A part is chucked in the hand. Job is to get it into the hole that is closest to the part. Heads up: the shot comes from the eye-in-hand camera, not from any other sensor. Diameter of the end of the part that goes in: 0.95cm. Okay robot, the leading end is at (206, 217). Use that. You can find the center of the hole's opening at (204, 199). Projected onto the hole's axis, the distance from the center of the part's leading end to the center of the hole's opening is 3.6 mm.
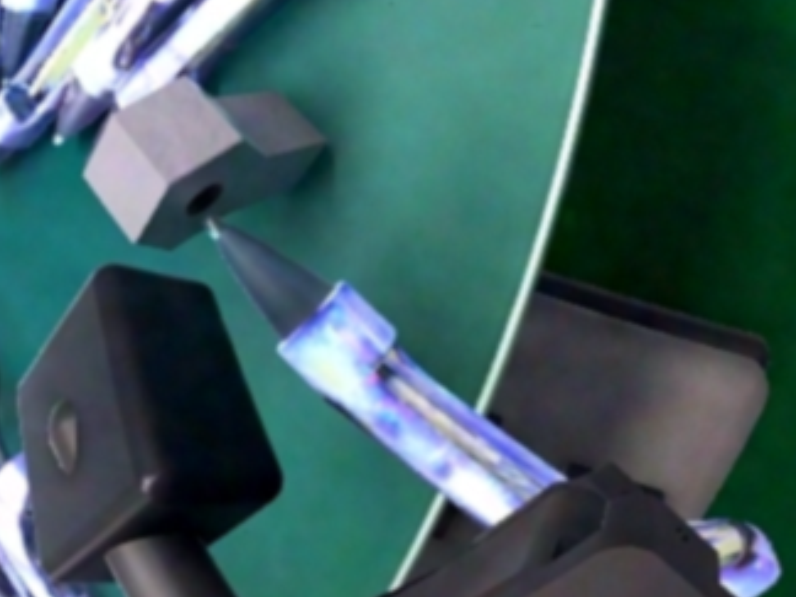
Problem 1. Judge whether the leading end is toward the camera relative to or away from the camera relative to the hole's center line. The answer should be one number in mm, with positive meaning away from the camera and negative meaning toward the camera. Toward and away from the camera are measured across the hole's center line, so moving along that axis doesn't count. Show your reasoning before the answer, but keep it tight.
Leading end at (206, 217), hole at (204, 199)
Gap along the axis ≈ 3.6 mm
Pushed straight in, it lands at (196, 206)
Its miss has a component of 0.6 px away from the camera
Scale that way ≈ 1.52 px/mm
Offset = 0.6 / 1.52 = 0.4 mm
=> 0.4

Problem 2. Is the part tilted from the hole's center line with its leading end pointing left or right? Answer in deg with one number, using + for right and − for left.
-7

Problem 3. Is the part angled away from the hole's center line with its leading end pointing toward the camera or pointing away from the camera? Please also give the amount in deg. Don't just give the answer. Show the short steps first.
If it were straight, the part would be seen about 70° from end-on
It's seen about 81° from end-on
Its tail end leans 81 - 70 = 11° away from the camera, so its leading end points toward the camera
=> toward, 11°
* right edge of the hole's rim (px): (222, 184)
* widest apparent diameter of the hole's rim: 48 px
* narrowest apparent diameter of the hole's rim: 17 px
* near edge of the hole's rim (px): (198, 192)
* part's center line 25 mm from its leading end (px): (285, 289)
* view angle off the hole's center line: 69°
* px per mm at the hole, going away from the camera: 1.5
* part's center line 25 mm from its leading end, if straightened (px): (274, 297)
